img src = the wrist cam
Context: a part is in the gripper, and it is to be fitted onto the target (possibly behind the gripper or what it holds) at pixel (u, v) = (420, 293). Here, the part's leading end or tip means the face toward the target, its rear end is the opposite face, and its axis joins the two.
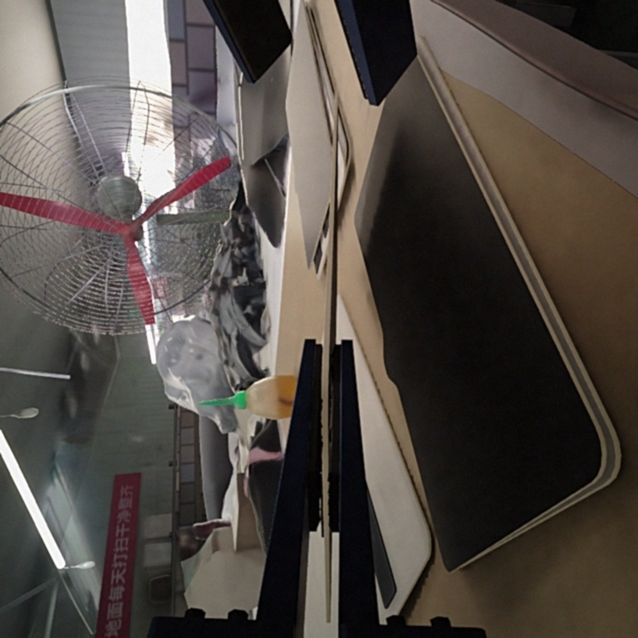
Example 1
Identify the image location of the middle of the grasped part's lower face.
(335, 315)

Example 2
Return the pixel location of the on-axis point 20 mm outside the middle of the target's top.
(388, 294)

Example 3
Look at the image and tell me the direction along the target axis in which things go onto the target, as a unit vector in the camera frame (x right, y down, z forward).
[0.98, -0.03, 0.21]

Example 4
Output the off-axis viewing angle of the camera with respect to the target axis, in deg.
67.2 deg

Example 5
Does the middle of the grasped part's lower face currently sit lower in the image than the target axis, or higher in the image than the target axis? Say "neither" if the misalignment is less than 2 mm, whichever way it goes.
Lower

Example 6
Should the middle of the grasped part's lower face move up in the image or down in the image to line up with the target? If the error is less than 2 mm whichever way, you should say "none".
Up

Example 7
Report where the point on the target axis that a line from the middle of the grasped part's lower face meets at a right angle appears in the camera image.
(335, 295)

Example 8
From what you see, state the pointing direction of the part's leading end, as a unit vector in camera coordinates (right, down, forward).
[1.00, 0.01, -0.04]

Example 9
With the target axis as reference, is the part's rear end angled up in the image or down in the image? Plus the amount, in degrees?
Up, 2.2 deg

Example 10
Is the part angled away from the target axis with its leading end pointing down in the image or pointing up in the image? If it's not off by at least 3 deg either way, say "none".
none

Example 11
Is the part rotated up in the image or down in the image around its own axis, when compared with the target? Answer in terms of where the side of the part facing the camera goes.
Up

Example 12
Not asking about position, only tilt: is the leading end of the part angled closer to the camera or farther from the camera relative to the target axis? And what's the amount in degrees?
Closer, 14.4 deg

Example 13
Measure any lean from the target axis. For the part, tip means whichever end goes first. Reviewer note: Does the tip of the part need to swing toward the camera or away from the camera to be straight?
The tip needs to swing 14.4° away from the camera.

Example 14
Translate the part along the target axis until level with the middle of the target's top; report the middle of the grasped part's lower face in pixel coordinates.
(419, 312)
